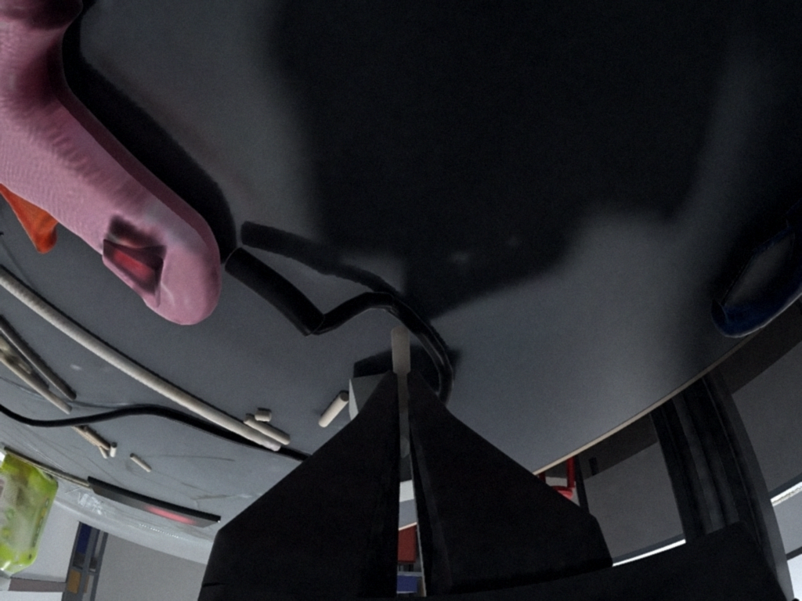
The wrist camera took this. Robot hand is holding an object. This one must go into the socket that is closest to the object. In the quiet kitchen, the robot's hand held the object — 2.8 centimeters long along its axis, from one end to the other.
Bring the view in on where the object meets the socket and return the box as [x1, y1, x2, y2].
[320, 260, 520, 460]
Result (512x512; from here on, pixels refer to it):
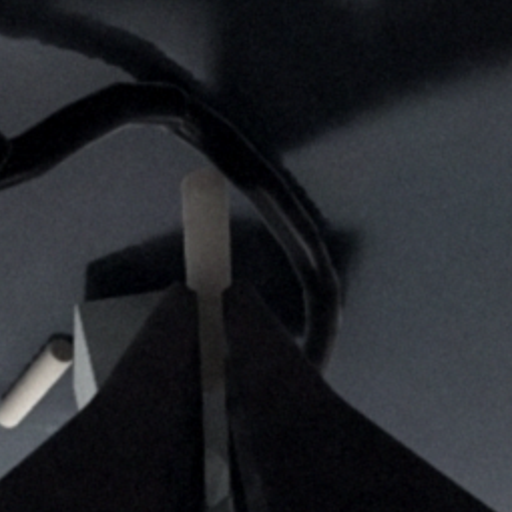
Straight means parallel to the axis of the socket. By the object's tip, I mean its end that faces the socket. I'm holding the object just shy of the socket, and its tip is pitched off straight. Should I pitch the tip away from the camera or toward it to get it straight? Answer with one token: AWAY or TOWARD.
AWAY
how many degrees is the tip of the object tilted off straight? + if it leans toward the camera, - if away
+15°
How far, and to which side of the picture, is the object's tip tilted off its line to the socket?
12° to the right
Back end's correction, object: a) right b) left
a
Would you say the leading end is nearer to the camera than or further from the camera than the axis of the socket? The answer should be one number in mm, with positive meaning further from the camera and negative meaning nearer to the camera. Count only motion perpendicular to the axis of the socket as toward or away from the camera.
3.5
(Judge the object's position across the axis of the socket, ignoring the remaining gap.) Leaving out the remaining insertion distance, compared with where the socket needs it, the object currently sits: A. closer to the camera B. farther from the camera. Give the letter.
B
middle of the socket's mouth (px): (194, 477)
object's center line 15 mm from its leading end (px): (208, 281)
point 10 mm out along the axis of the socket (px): (203, 445)
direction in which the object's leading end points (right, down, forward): [0.04, 0.88, 0.47]
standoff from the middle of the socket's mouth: 19.5 mm
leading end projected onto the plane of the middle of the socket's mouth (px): (195, 452)
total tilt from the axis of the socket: 19°
